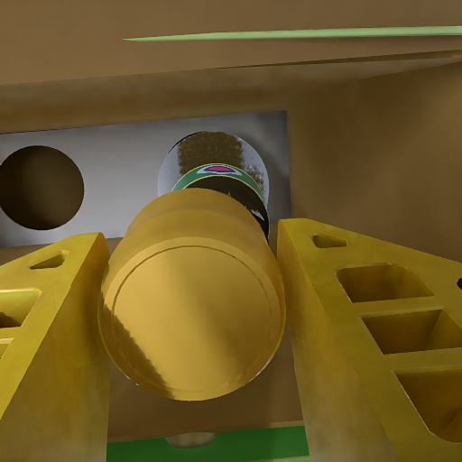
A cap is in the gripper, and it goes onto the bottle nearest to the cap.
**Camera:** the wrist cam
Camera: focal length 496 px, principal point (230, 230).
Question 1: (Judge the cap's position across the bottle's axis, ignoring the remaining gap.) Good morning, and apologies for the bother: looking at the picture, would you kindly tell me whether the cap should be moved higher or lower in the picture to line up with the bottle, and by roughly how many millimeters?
Lower, by 2.6 mm
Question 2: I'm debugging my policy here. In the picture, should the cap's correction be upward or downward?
Downward
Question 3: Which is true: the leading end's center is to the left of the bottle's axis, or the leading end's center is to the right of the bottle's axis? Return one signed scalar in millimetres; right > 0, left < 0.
-6.5
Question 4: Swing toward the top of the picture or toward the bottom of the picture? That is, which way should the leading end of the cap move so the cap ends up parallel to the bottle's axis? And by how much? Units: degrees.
Down, 3°
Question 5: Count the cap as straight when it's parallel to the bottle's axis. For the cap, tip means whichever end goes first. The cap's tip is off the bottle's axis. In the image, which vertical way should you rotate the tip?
Down
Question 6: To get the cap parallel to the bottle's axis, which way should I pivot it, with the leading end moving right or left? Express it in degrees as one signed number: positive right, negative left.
0
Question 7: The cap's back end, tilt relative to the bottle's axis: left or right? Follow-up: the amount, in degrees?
0°
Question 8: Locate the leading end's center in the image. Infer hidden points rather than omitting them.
(195, 259)
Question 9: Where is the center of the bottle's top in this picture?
(221, 249)
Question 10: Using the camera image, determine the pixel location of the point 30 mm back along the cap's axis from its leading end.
(192, 312)
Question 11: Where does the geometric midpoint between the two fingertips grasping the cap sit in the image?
(190, 244)
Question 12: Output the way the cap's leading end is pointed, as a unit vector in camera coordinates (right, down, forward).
[-0.05, -0.25, 0.97]
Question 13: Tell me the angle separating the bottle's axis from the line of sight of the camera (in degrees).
14°
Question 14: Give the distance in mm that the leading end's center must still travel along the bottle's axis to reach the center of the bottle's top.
Can't tell exactly from nearly end-on: roughly 14 to 28 mm. A side view would help.
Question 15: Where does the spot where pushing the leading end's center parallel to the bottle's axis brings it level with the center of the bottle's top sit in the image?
(197, 240)
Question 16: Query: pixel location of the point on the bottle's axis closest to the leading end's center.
(223, 269)
